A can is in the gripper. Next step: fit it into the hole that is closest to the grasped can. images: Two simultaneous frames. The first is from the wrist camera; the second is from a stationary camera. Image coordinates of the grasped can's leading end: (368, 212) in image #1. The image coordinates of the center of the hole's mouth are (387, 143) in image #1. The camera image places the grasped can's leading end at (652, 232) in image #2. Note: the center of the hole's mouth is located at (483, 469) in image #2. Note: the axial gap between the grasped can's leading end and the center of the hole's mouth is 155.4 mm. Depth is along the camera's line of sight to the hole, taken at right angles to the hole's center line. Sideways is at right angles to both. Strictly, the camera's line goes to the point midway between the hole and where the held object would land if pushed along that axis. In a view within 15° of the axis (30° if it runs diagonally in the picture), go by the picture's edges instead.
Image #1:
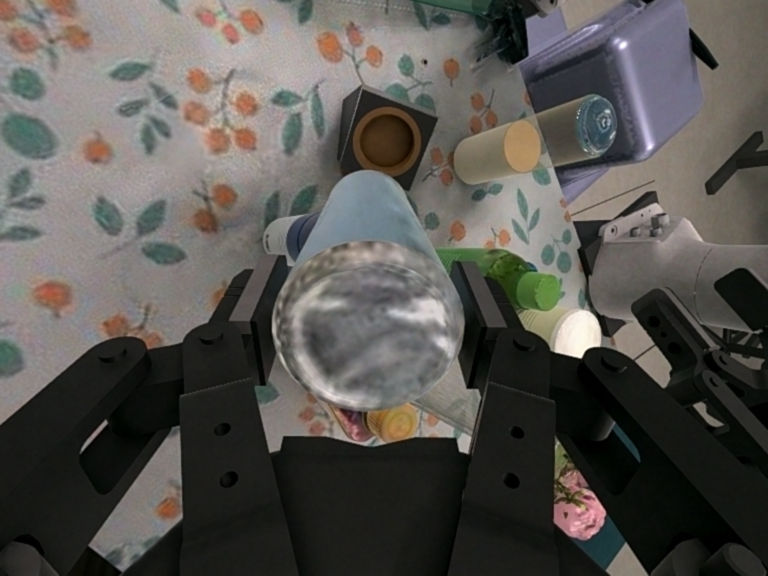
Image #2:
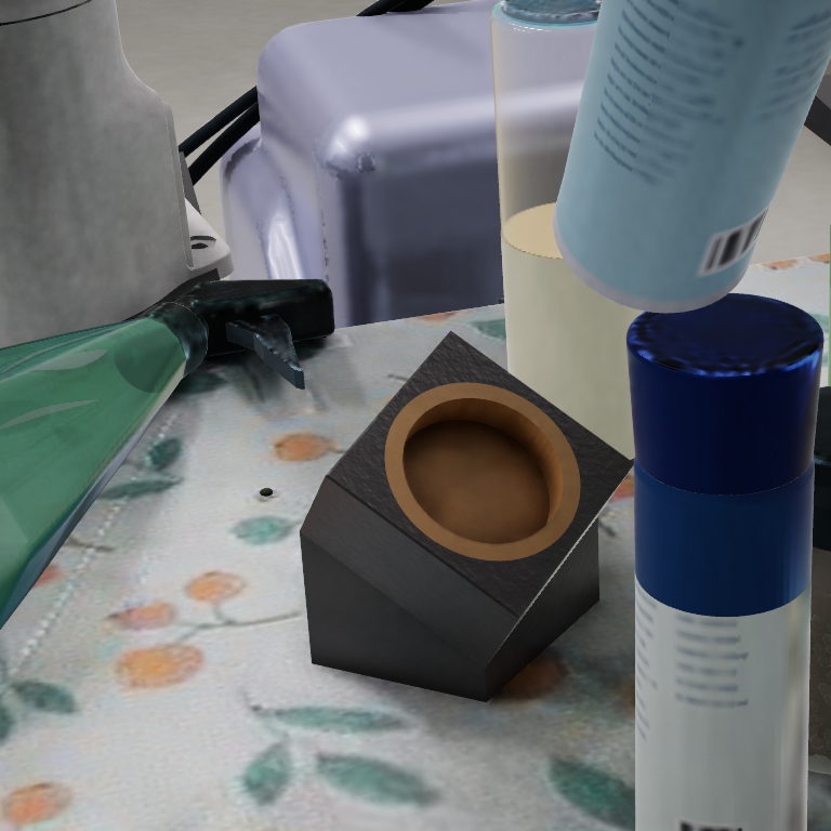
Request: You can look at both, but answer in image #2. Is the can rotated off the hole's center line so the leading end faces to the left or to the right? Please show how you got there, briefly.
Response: Leading end at (652, 232)
50 mm back along its center line: (693, 98)
If it were straight, that would be at (727, 109)
The difference has a component of 34.3 px to the left
At about 4.3 px/mm, that's 34.3 / 4.3 = 8.0 mm
Its rear end leans asin(8.0 / 50) = 9° that way, so its leading end points to the right
Answer: right
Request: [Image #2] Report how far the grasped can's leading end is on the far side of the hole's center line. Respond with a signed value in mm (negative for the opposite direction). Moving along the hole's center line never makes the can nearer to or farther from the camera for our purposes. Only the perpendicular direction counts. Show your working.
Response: Image #2: leading end at (652, 232), hole at (483, 469)
Image #1: leading end at (368, 212), hole at (387, 143)
Let g be the gap along the axis, d the offset away from image #2's camera, and s the offset to the right in image #2
s ≈ 6.8 mm
In image #2 it looks 73.0 mm out along the axis: 0.56 g + 0.83 d - 0.01 s = 73.0
In image #1 it looks -19.0 mm across the axis (right is positive): 0.92 d - 0.4 s = -19.0
Solving: g = 156.7 mm, d = -17.7 mm
Answer: -17.7
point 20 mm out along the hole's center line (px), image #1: (388, 149)
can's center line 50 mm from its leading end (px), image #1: (368, 235)
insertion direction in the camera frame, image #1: [-0.04, -0.56, 0.83]
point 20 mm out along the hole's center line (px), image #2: (502, 437)
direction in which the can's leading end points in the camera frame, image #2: [-0.10, 0.56, 0.82]
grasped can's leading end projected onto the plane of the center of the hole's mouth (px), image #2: (478, 521)
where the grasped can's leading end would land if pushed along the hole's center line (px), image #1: (367, 147)
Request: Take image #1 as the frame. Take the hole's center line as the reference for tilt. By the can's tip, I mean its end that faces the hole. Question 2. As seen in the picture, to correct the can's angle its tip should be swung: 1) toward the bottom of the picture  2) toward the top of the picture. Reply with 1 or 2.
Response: 2
